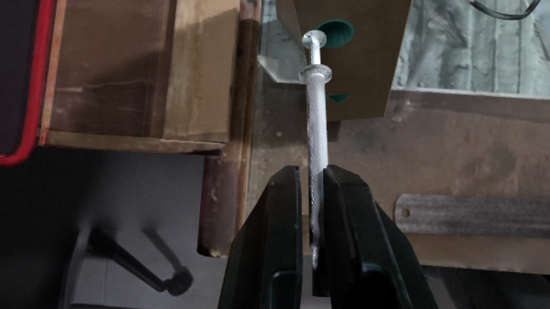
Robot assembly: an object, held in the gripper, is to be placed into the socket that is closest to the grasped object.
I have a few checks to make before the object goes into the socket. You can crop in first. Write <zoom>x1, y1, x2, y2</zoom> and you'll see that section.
<zoom>220, 0, 400, 180</zoom>
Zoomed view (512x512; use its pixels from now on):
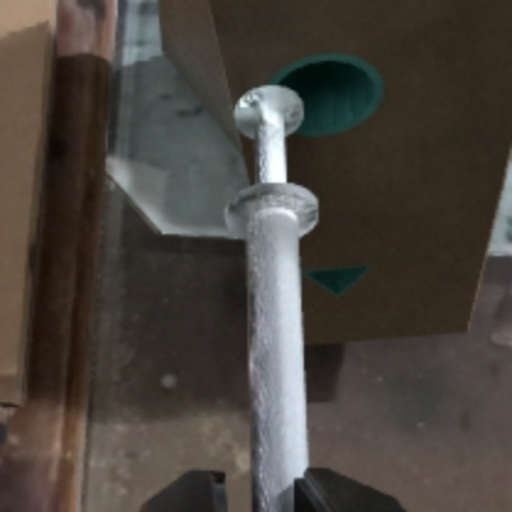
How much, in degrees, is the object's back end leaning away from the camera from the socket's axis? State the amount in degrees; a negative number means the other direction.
-1
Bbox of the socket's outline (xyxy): [271, 61, 373, 130]
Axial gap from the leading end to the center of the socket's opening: 1.5 mm
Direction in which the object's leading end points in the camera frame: [0.02, -0.95, 0.33]
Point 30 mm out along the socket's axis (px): (331, 279)
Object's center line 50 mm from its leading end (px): (277, 429)
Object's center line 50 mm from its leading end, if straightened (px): (277, 431)
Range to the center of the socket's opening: 13.7 cm
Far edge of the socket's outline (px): (321, 130)
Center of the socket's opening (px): (322, 97)
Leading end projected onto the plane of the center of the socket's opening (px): (268, 101)
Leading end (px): (268, 109)
